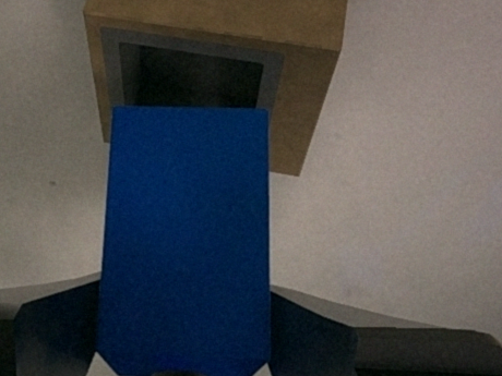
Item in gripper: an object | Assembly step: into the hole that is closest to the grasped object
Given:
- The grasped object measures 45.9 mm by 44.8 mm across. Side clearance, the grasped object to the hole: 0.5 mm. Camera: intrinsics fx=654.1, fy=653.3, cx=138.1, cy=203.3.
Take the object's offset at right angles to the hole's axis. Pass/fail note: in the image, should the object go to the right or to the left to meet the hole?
To the left
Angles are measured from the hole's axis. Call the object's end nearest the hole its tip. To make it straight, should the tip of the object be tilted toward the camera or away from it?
The tip should be tilted 10° away from the camera.
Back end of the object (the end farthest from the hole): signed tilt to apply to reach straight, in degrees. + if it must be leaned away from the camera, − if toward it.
-10°
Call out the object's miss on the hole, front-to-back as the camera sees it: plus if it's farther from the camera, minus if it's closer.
-5 mm
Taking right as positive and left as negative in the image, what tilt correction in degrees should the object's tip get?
11°
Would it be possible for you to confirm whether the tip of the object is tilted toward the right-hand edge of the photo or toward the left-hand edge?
It is tilted toward the left-hand edge.
